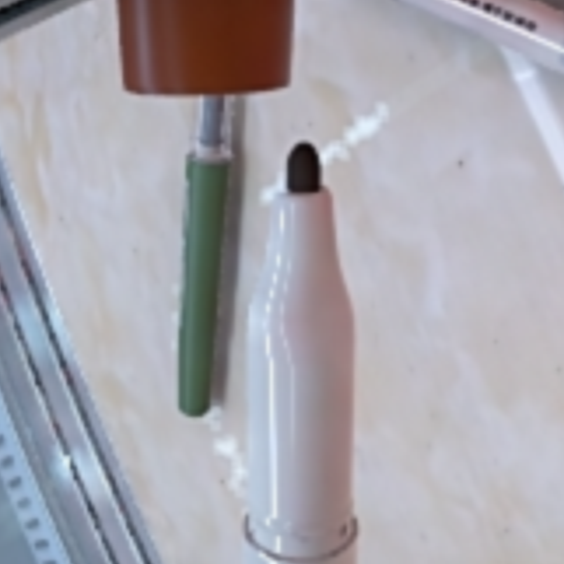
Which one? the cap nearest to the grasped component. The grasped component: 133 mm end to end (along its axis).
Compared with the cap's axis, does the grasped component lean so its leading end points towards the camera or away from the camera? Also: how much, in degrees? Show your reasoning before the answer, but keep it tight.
Leading end at [304, 141]
30 mm back along its center line: [300, 498]
If it were straight, that would be at [305, 515]
The difference has a component of 15.9 px away from the camera
At about 6.7 px/mm, that's 15.9 / 6.7 = 2.4 mm
Its back end leans asin(2.4 / 30) = 5° that way, so its leading end points towards the camera
Answer: 5° towards
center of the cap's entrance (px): [207, 87]
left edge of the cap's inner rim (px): [133, 89]
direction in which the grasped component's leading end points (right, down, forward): [0.02, -0.91, -0.41]
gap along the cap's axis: 4.2 mm
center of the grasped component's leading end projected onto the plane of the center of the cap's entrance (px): [304, 81]
